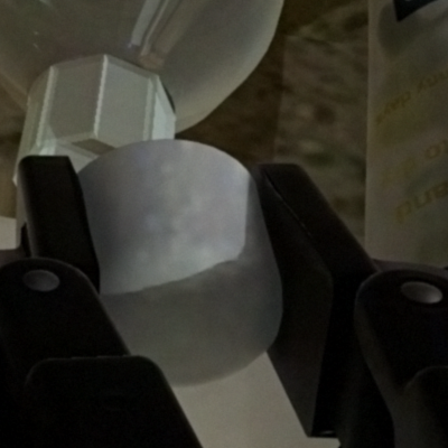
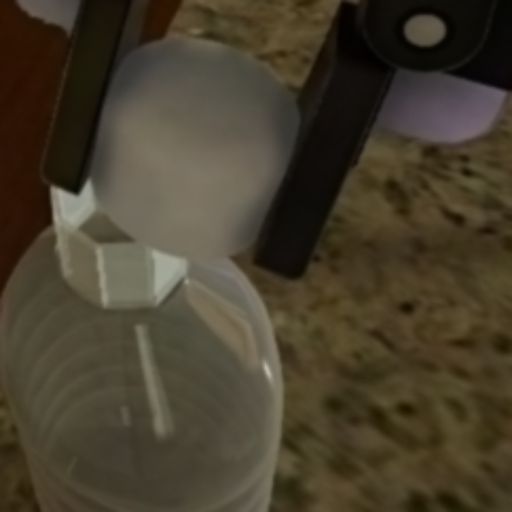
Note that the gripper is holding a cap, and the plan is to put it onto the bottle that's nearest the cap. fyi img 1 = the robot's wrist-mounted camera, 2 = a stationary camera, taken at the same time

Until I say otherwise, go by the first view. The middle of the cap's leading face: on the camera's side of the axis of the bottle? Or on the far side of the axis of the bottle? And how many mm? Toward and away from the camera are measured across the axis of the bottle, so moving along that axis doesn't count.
2 mm to the camera's side

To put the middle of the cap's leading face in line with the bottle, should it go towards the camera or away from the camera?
Away

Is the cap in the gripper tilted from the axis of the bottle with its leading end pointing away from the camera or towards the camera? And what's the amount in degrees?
2° away

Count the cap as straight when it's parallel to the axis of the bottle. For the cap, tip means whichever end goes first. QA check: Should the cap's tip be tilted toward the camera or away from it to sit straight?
The tip should be tilted 2° toward the camera.

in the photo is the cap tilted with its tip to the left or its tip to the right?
left

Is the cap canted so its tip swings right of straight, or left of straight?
Left

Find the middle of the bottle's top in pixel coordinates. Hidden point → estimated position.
(89, 188)

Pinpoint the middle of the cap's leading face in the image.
(157, 212)

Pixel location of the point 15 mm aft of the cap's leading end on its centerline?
(172, 291)

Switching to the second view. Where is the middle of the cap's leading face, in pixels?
(177, 181)

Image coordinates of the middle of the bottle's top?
(114, 194)

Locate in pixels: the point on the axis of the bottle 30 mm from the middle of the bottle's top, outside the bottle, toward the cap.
(102, 74)

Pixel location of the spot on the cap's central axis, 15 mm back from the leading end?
(195, 124)

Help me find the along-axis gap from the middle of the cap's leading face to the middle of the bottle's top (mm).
5

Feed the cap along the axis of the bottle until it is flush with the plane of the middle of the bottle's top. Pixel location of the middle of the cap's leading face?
(178, 200)

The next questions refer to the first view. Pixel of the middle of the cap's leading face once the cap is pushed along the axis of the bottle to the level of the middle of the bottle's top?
(159, 186)

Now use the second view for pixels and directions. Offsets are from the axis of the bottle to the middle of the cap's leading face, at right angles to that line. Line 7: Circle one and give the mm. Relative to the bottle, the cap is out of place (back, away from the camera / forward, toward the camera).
Forward, toward the camera, 1 mm

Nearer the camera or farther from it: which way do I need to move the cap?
Farther from it.

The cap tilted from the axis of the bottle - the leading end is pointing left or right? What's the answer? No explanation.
Left
